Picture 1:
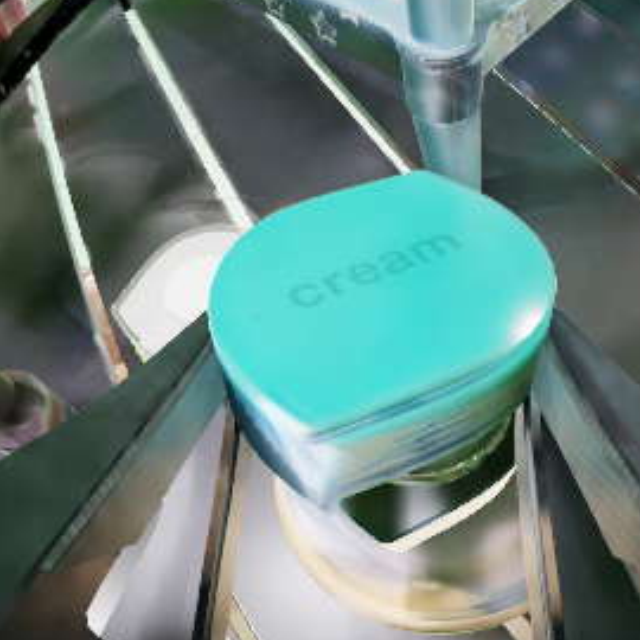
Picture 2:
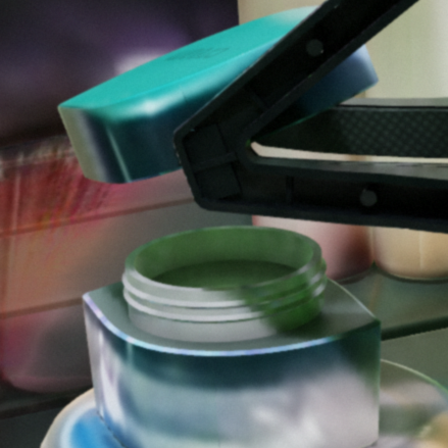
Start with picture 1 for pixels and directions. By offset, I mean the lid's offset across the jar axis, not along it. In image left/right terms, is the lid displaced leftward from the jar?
Yes
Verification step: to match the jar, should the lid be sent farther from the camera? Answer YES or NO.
YES
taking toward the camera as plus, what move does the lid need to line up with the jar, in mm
-2.5 mm
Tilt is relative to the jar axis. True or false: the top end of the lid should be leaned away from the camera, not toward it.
False
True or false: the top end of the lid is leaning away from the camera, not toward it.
True
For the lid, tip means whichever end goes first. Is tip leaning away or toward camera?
toward
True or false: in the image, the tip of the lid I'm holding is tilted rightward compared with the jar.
False
